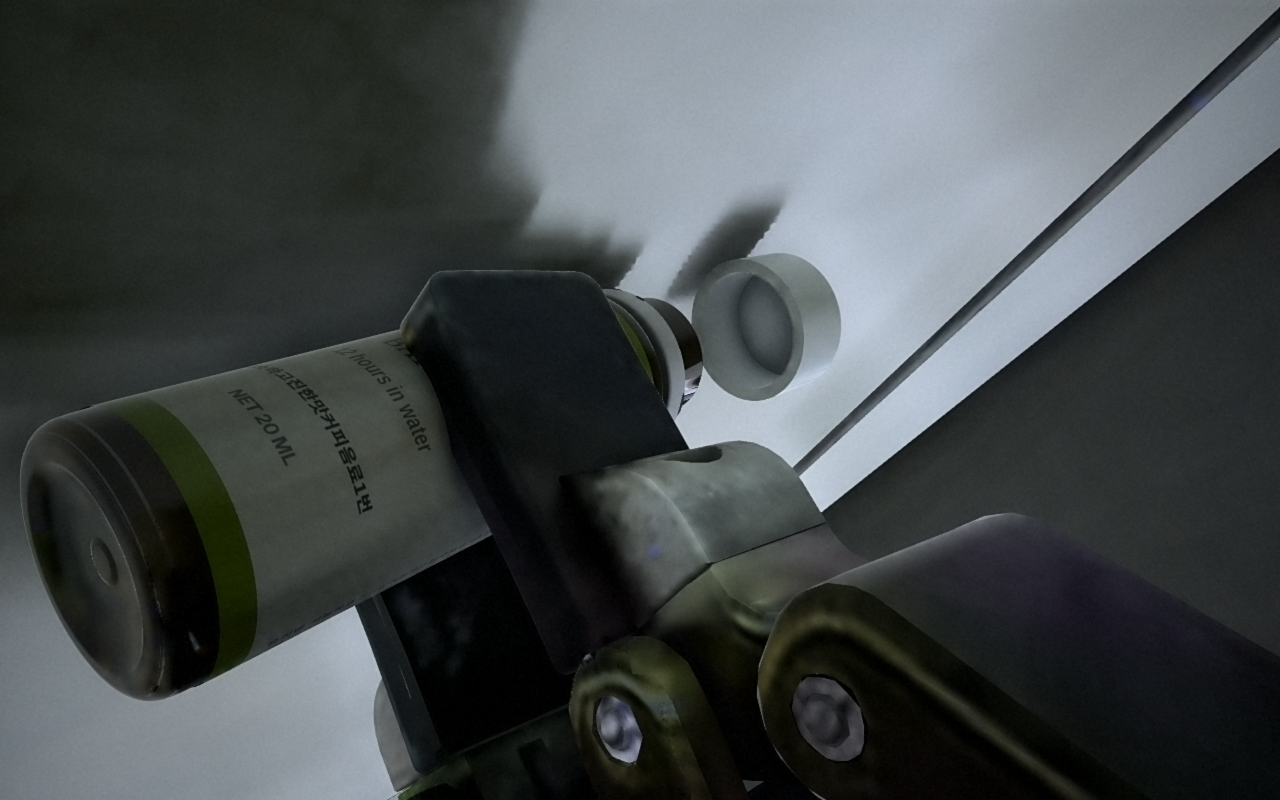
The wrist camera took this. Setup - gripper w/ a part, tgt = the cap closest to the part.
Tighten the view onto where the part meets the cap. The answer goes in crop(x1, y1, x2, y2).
crop(260, 20, 1010, 770)
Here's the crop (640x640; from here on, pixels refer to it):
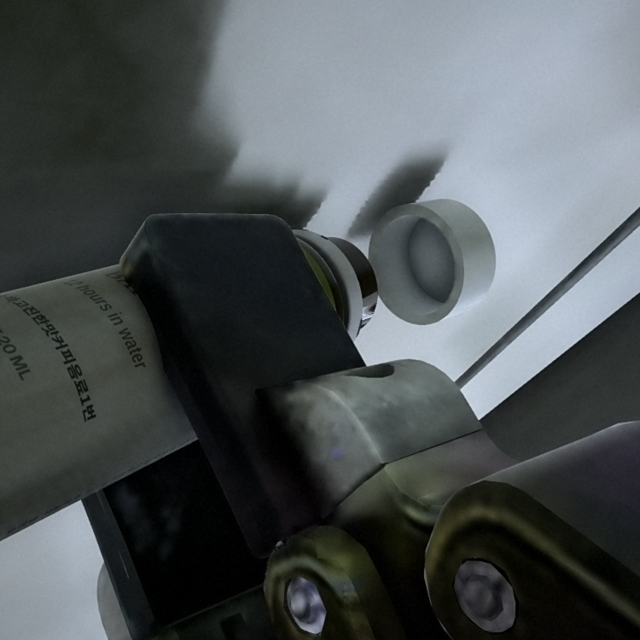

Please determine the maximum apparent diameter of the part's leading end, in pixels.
99 px

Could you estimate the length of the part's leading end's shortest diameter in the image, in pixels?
78 px

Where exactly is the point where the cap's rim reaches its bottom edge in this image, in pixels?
x=426, y=314

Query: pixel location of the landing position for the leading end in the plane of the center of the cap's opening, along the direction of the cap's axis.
x=400, y=268

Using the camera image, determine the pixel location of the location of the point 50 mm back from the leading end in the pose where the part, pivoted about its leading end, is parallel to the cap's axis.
x=51, y=362

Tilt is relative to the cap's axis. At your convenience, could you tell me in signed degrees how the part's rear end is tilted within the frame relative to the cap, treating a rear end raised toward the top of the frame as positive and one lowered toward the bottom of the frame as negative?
-3°

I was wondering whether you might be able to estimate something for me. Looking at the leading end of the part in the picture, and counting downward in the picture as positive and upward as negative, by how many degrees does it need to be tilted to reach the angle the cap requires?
+3°

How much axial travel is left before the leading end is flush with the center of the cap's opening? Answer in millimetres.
16.2 mm

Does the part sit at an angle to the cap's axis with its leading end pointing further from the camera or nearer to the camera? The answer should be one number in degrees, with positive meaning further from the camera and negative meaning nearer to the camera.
8

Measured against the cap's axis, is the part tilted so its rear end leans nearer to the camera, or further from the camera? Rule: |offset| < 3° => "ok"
nearer

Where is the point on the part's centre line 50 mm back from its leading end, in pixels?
x=88, y=379

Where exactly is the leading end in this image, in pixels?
x=337, y=285

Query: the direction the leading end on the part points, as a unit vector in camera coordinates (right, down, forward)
[0.59, -0.26, 0.77]

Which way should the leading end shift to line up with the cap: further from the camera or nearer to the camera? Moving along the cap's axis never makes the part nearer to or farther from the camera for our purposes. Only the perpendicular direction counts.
nearer

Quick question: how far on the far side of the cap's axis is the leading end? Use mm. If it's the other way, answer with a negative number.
3.1

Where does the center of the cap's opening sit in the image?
x=413, y=265
